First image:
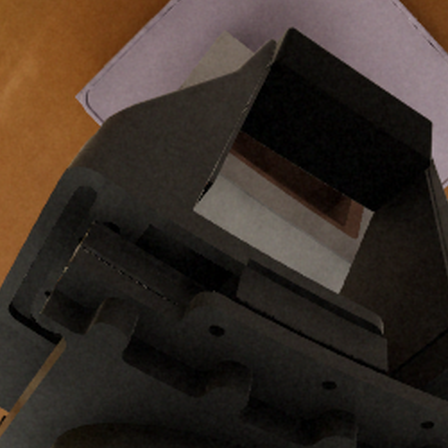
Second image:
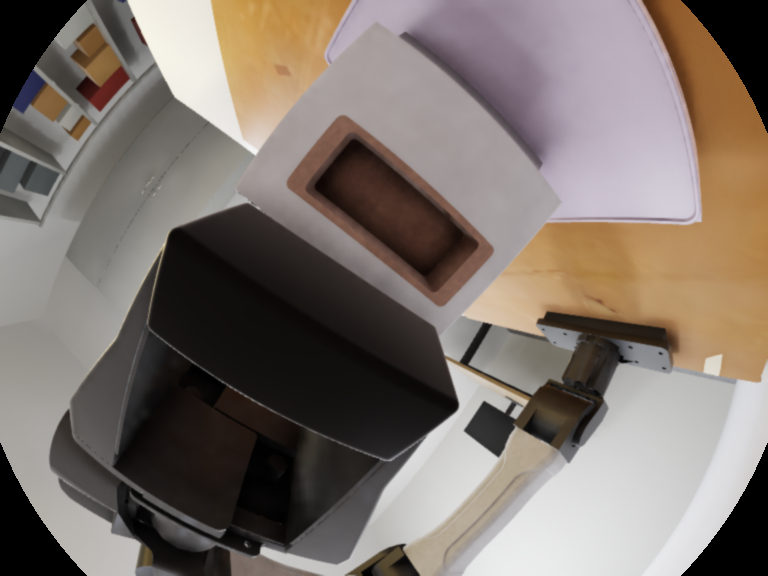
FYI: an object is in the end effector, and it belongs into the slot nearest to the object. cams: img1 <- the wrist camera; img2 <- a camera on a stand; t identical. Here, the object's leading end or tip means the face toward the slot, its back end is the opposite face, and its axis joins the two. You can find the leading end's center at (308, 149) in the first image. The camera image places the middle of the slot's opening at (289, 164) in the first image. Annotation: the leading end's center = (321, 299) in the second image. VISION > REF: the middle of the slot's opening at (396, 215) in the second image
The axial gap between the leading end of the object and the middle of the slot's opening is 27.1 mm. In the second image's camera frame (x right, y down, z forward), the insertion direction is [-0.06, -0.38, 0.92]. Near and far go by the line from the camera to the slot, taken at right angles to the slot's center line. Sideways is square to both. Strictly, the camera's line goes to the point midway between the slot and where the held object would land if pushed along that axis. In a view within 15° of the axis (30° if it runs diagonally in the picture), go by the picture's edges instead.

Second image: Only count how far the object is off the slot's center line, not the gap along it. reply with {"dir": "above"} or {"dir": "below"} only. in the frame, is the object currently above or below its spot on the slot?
{"dir": "below"}

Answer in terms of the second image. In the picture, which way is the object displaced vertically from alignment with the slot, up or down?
Down
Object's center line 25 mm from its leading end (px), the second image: (291, 375)
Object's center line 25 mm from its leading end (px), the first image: (359, 96)
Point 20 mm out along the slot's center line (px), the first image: (323, 129)

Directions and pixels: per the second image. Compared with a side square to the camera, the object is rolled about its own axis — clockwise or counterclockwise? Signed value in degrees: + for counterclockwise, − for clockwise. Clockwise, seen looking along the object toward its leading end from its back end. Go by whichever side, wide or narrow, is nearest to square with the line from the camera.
-10
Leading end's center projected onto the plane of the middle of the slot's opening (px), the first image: (258, 198)

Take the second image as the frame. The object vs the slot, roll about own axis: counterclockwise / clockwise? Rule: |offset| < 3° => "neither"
Counterclockwise

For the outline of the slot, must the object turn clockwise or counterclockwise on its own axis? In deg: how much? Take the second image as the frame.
Clockwise, 4°
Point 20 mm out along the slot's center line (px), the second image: (405, 227)
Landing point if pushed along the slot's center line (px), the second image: (333, 263)
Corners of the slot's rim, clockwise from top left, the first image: (237, 101), (354, 187), (344, 227), (216, 136)
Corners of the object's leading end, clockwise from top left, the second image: (247, 198), (438, 326), (387, 379), (213, 272)

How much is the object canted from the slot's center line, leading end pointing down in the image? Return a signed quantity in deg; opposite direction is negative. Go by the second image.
-1

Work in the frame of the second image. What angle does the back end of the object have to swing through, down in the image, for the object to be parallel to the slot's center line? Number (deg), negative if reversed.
-1

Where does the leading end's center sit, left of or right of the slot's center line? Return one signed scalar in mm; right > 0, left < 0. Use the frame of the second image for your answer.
-19.1

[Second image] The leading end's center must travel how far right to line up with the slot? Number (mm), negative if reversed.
19.1
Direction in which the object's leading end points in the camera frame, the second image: [-0.01, -0.40, 0.92]

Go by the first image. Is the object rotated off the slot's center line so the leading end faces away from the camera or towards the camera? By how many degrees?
Away, 3°
